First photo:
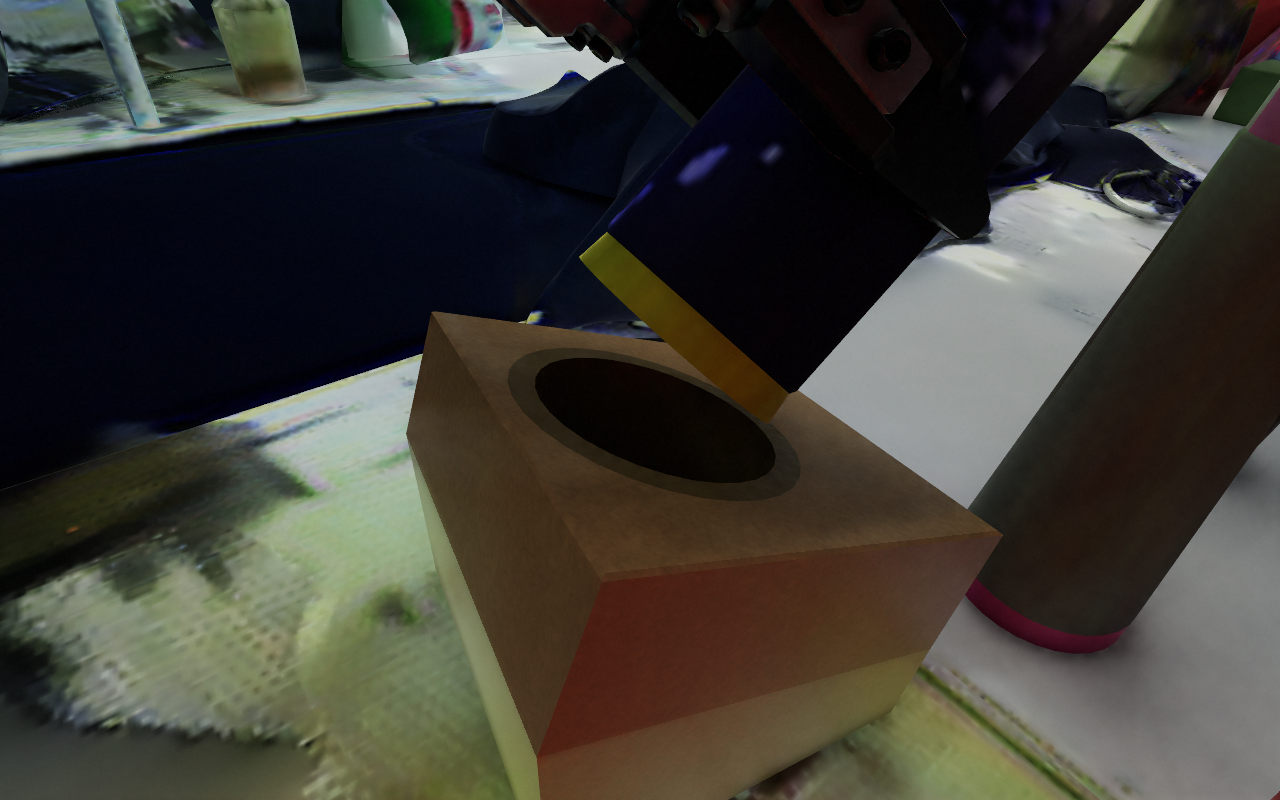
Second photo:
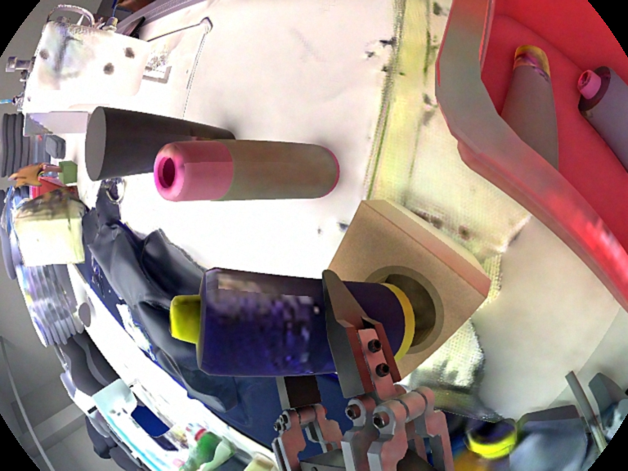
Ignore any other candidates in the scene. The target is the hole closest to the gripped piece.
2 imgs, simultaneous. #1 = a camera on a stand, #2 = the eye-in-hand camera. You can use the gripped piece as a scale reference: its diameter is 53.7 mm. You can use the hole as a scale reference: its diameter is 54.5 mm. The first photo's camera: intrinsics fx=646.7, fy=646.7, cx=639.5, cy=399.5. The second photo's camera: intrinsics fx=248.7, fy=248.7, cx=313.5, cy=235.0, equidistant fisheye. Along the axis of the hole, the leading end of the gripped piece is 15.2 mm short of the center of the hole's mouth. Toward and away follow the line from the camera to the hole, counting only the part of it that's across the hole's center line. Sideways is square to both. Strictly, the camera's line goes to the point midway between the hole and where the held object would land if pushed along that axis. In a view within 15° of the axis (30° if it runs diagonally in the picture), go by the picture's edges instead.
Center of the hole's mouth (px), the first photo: (657, 412)
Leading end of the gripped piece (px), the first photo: (674, 339)
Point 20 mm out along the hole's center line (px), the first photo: (688, 328)
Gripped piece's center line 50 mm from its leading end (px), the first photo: (836, 156)
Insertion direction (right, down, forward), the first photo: [-0.31, 0.88, 0.36]
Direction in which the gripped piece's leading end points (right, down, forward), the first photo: [-0.66, 0.74, 0.16]
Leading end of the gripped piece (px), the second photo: (381, 324)
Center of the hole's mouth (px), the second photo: (397, 312)
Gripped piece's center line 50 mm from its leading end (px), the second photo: (314, 326)
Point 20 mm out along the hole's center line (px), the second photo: (384, 324)
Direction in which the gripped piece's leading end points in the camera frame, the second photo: [0.86, 0.19, 0.48]
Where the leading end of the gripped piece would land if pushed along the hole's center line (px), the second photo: (391, 315)
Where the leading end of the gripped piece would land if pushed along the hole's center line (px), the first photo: (652, 401)

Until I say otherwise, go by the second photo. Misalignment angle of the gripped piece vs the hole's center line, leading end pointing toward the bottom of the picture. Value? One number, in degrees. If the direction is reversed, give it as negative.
+24

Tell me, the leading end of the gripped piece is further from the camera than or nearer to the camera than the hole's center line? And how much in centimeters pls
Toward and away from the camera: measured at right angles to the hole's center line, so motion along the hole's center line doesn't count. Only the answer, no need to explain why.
Further, 0.54 cm

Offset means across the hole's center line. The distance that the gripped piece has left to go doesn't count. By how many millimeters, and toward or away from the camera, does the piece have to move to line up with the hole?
5.4 mm toward the camera.
